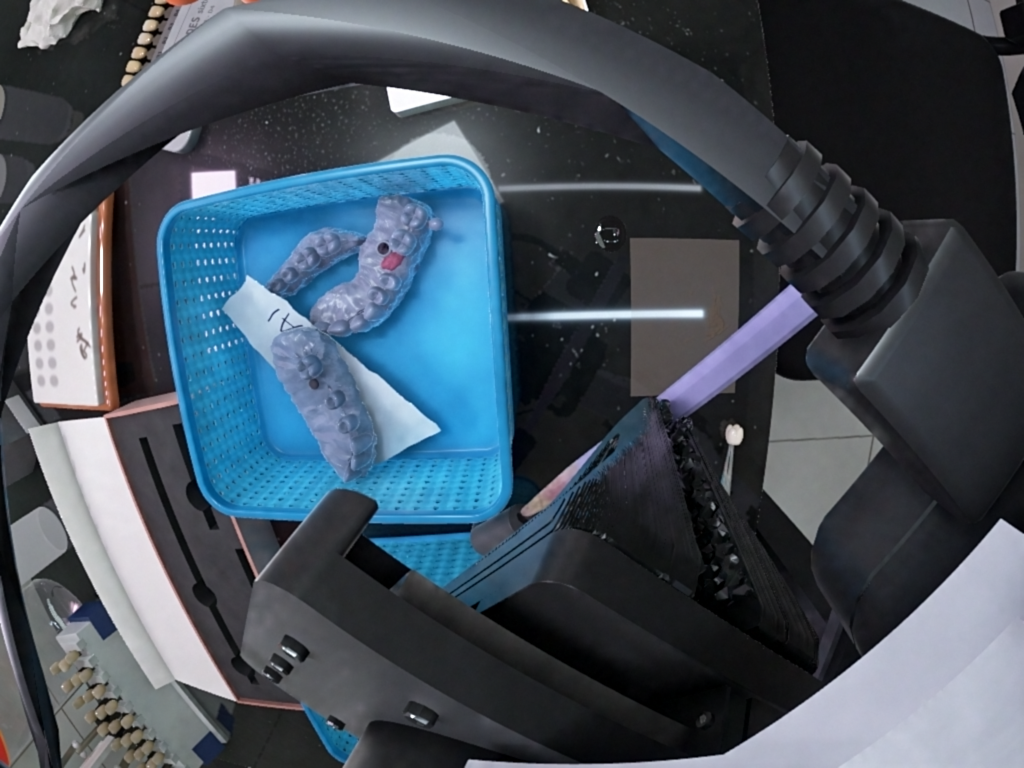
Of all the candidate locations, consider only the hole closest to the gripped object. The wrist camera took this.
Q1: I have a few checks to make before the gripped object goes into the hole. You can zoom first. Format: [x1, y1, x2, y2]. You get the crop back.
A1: [500, 450, 600, 550]
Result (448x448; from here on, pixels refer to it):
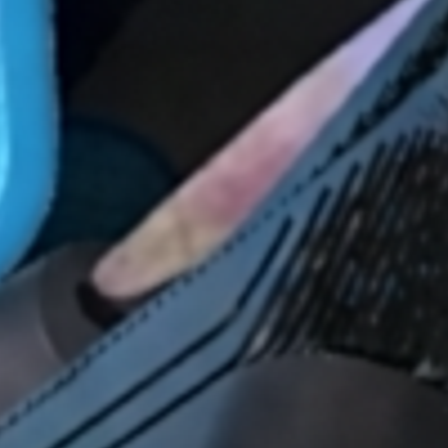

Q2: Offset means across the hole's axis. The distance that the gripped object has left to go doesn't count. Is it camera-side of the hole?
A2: No.

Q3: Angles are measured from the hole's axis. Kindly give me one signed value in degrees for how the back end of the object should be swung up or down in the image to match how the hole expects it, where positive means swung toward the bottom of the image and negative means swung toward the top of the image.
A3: +3.4°

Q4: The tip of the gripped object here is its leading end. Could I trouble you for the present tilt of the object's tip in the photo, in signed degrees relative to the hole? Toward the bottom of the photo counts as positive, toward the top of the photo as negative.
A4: +3.4°

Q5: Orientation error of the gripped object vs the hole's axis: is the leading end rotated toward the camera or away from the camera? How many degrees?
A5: Away, 7.1°

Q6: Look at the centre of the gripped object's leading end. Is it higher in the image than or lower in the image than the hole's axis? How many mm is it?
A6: Higher, 2.2 mm
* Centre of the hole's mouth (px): (106, 316)
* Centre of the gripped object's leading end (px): (103, 289)
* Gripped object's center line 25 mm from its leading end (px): (246, 190)
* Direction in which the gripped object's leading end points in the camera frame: [-0.44, 0.51, 0.74]

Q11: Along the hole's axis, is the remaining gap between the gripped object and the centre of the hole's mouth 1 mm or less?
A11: Yes
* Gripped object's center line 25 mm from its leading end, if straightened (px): (281, 193)
